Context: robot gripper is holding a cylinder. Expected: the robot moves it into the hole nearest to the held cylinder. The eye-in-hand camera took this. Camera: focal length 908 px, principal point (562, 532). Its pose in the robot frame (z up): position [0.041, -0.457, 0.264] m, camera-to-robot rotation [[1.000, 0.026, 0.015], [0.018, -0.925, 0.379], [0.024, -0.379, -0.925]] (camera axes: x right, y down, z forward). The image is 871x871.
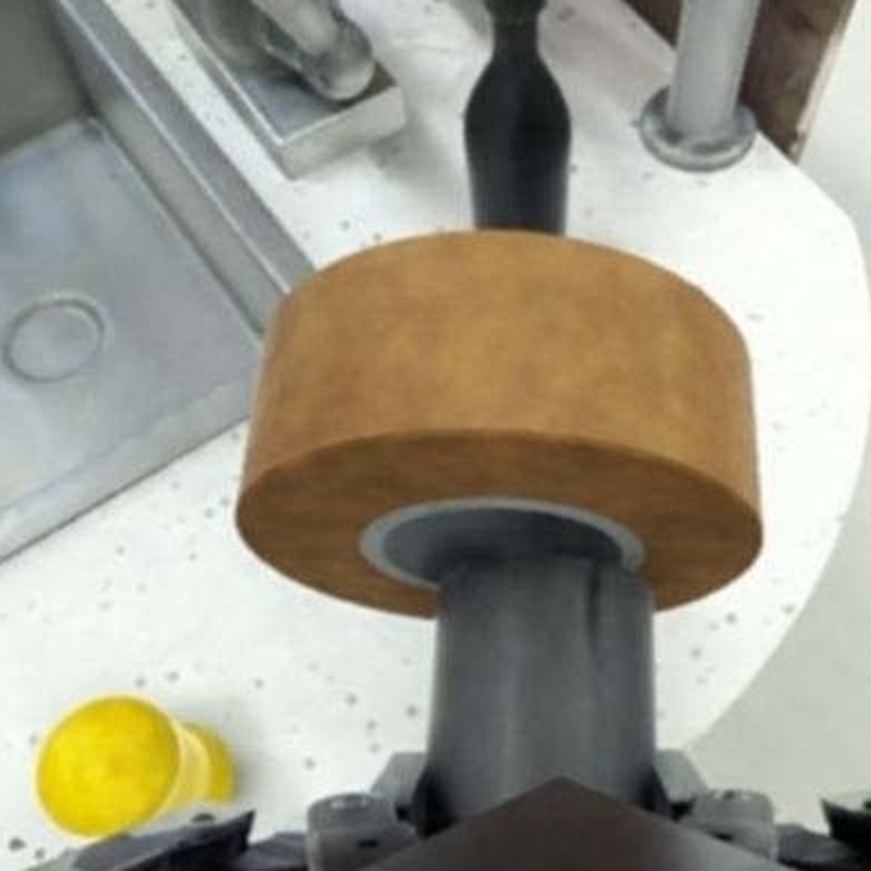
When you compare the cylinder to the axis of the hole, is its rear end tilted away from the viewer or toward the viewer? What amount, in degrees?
0°
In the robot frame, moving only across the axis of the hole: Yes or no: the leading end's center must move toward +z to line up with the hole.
yes
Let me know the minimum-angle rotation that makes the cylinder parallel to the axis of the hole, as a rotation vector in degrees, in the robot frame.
[0, 0, 0]
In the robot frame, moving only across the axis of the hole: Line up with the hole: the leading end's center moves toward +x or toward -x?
-x
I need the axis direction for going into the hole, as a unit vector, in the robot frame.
[0.00, 1.00, 0.00]
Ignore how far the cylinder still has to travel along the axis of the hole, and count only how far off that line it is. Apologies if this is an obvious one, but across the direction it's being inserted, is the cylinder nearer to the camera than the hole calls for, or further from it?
further
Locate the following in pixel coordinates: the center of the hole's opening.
(503, 555)
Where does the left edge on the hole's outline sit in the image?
(382, 551)
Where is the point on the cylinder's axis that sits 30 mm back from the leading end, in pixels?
(542, 741)
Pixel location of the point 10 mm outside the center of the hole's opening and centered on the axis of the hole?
(500, 607)
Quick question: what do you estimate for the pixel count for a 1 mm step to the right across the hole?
5.4
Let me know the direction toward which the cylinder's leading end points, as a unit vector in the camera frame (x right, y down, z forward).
[0.01, -0.92, 0.38]
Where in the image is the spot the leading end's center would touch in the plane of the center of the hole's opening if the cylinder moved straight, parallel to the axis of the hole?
(546, 585)
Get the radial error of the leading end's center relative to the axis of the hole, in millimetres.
18.2 mm
